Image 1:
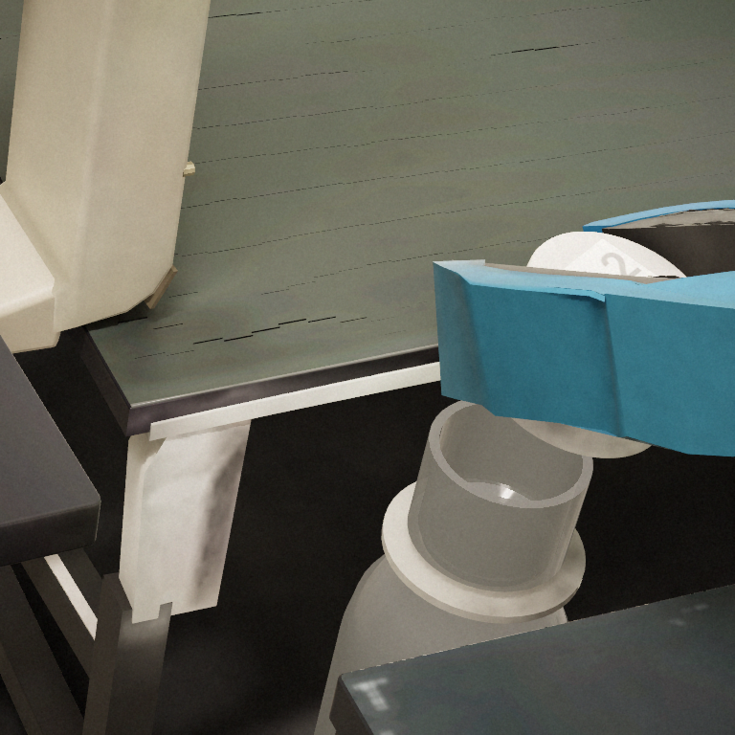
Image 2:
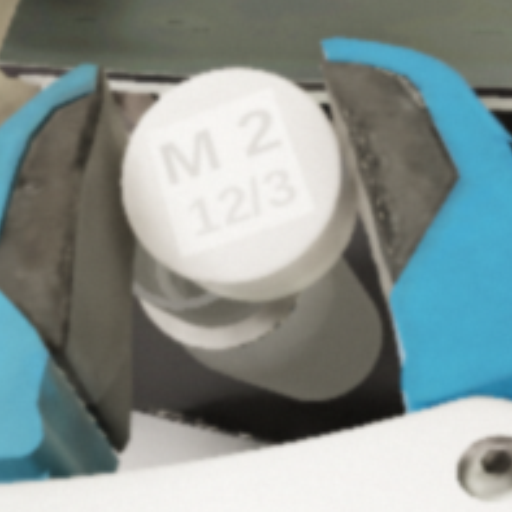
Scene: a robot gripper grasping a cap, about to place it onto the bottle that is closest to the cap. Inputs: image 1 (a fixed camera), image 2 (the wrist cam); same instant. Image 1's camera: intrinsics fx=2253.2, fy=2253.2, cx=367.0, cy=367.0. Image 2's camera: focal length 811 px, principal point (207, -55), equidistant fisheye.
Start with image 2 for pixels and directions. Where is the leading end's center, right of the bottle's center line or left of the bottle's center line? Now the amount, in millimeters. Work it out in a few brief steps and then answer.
Leading end at (256, 201), bottle at (182, 232)
Gap along the axis ≈ 8.1 mm
Pushed straight on, it lands at (266, 213)
Its miss has a component of 83.8 px right
Scale that way ≈ 4.5 px/mm
Offset = 83.8 / 4.5 = 18.6 mm
Answer: right, 18.6 mm
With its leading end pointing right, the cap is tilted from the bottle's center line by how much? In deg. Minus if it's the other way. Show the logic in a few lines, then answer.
Leading end at (256, 201)
20 mm back along its center line: (235, 180)
If it were straight, that would be at (228, 168)
The difference has a component of 6.5 px right
At about 5.34 px/mm, that's 6.5 / 5.34 = 1.2 mm
Its back end leans asin(1.2 / 20) = 3° that way, so its leading end points left
Answer: -3
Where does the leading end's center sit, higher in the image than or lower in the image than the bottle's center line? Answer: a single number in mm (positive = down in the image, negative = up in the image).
-2.5
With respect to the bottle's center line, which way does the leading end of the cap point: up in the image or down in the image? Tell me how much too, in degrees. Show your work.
Leading end at (256, 201)
20 mm back along its center line: (235, 180)
If it were straight, that would be at (228, 168)
The difference has a component of 12.2 px down in the image
At about 5.06 px/mm, that's 12.2 / 5.06 = 2.4 mm
Its back end leans asin(2.4 / 20) = 7° that way, so its leading end points up in the image
Answer: up, 7°
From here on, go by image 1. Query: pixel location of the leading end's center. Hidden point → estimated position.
(574, 386)
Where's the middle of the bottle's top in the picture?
(511, 450)
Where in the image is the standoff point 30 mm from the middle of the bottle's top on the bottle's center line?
(543, 339)
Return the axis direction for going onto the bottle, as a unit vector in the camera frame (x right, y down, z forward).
[-0.18, 0.77, 0.62]
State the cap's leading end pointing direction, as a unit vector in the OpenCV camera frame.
[-0.30, 0.71, 0.64]
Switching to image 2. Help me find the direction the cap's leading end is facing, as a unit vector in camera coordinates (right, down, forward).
[0.24, 0.48, 0.84]
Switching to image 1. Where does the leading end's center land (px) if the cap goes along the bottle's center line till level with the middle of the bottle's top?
(565, 415)
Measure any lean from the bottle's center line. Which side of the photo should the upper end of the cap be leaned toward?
The left.
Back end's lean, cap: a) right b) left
a
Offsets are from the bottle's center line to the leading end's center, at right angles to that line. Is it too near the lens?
No
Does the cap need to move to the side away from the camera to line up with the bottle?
No
